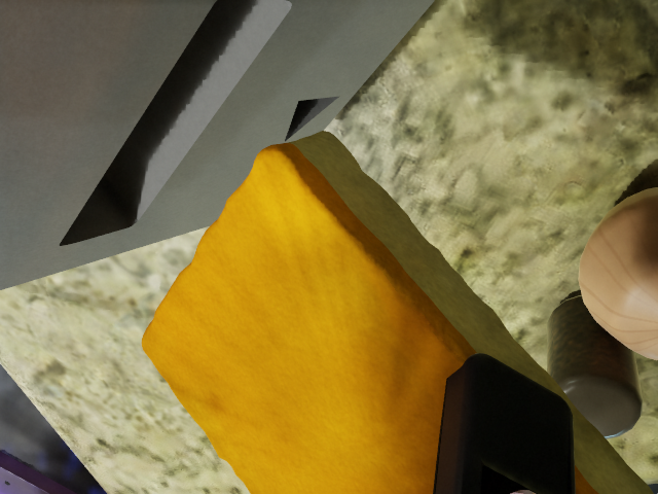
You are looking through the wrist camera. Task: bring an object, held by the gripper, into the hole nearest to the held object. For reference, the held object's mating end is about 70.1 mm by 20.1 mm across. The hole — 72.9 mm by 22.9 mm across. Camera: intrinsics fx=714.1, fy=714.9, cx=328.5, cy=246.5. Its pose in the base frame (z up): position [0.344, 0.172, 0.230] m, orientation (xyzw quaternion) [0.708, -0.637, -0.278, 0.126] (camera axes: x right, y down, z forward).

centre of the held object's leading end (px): (219, 239)
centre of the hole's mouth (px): (168, 133)
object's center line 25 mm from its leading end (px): (291, 327)
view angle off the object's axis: 73°
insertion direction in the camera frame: [-0.61, -0.77, 0.18]
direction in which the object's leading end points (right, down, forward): [-0.64, -0.75, 0.19]
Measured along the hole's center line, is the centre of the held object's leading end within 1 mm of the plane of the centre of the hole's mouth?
no
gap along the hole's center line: 0.0223 m
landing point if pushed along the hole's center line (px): (161, 161)
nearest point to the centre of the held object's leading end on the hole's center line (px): (230, 214)
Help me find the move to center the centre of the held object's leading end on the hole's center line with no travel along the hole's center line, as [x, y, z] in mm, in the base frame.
[9.2, -4.3, 3.9]
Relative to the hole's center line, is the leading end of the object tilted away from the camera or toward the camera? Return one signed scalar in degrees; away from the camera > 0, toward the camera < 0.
1
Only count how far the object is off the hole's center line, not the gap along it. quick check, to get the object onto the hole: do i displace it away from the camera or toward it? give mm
toward the camera, 9.7 mm
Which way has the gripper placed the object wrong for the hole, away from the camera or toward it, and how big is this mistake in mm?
Away from the camera, 9.7 mm.
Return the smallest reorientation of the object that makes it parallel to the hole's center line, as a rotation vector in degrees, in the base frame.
[-1, 0, -2]
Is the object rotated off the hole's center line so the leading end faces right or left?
left
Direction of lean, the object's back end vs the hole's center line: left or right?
right
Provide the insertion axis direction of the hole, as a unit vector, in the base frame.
[0.52, 0.74, -0.42]
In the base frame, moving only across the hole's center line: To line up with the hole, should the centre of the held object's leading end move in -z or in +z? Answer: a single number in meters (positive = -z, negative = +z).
-0.0039
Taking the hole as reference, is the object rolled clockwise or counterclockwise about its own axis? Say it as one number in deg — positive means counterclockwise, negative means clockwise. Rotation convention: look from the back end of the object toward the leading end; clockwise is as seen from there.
5
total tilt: 3°
